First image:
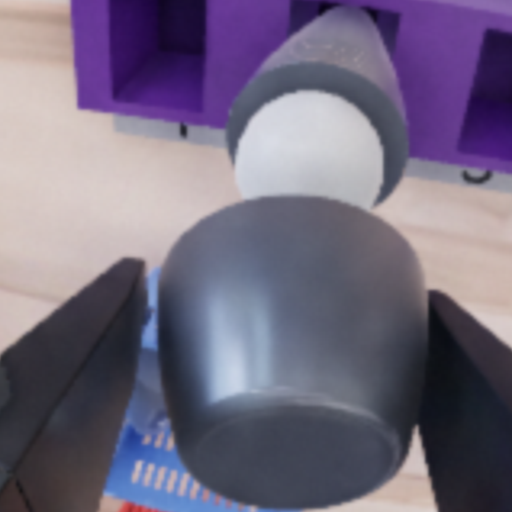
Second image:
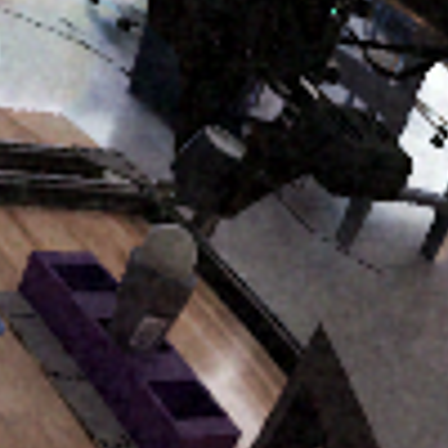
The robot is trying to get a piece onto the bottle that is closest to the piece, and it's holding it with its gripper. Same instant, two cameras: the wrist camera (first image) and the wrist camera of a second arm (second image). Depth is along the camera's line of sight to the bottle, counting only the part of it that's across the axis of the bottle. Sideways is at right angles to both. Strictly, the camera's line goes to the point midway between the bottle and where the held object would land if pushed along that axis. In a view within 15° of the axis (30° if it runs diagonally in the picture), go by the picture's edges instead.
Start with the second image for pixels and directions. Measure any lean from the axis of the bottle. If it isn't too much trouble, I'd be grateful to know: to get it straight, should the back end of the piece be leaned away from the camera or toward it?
Away
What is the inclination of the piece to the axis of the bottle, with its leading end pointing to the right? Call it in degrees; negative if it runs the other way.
-7
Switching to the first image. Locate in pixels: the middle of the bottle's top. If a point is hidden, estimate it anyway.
(298, 208)
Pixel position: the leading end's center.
(292, 303)
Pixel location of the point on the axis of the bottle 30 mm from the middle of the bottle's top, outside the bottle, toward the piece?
(274, 310)
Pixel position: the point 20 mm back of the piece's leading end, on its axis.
(293, 399)
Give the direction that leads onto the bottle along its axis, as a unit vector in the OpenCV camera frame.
[0.12, -0.57, 0.81]
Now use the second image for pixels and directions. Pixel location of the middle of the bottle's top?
(179, 228)
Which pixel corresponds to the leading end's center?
(203, 186)
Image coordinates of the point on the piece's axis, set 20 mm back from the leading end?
(219, 158)
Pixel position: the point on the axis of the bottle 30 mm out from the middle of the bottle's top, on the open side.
(197, 183)
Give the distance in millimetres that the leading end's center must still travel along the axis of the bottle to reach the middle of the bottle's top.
30.6 mm
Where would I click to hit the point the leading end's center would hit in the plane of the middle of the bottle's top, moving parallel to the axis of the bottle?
(185, 231)
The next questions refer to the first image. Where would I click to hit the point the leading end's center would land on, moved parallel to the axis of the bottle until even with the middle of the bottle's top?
(313, 198)
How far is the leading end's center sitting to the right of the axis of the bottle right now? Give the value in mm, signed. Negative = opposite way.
2.6
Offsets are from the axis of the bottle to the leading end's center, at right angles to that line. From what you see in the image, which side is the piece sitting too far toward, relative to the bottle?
The right
